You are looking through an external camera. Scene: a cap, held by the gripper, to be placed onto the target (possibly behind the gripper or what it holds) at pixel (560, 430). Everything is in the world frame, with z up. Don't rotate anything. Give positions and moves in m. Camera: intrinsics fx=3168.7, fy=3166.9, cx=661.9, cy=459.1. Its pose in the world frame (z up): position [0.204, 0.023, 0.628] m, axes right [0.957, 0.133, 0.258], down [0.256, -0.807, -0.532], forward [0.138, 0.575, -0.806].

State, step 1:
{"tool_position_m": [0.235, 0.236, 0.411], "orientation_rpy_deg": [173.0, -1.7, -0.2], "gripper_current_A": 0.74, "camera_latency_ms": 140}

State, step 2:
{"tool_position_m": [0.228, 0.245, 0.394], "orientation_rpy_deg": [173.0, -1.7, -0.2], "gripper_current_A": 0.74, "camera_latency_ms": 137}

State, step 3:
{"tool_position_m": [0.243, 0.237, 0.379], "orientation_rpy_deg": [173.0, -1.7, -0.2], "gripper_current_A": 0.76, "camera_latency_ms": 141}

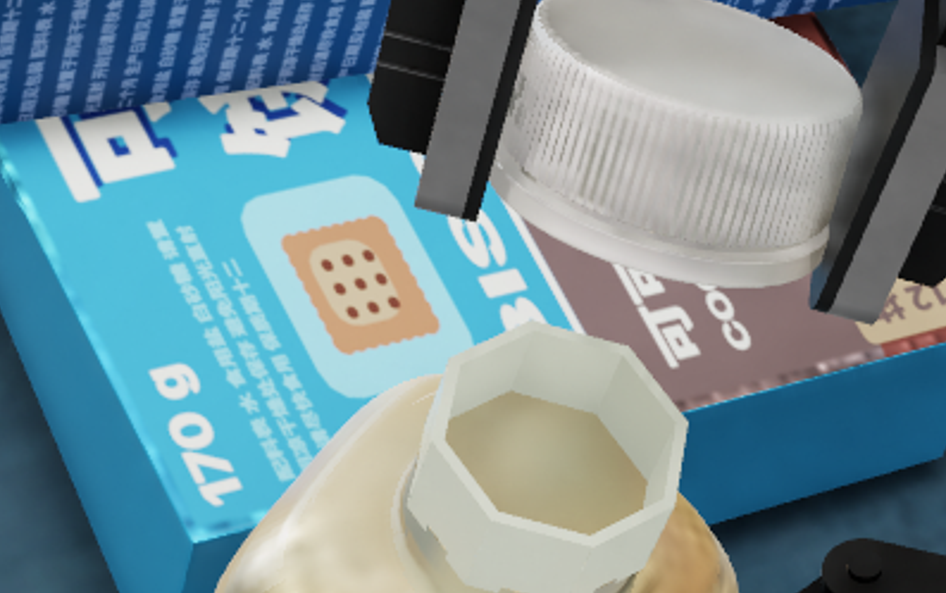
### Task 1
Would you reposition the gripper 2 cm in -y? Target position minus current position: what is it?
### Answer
[0.000, -0.020, 0.000]

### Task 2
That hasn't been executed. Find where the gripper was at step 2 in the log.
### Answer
[0.228, 0.245, 0.394]
